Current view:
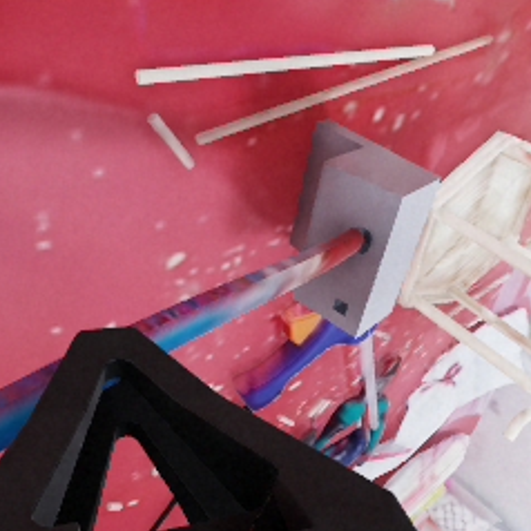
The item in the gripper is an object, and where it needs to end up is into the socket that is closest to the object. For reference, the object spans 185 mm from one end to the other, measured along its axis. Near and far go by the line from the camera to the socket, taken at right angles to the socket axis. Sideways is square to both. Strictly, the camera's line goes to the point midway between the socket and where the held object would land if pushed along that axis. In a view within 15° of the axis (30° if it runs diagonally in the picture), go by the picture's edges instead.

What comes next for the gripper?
Tilt the object's rear end 5° away from the camera, pivoting on its leading end. Shift the object 1.6 mm down in the image and 2.6 mm towards the camera. Then slide it straight in.
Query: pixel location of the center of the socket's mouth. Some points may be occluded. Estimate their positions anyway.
(360, 240)
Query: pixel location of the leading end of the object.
(353, 239)
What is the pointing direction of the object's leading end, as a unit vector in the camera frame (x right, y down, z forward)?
[0.66, -0.32, 0.68]
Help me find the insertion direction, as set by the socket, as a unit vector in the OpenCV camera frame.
[0.70, -0.35, 0.62]
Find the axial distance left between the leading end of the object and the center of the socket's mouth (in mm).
0.2 mm
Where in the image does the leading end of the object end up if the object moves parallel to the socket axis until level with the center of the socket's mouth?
(353, 239)
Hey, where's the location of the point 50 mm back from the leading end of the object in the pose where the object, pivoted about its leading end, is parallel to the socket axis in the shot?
(275, 282)
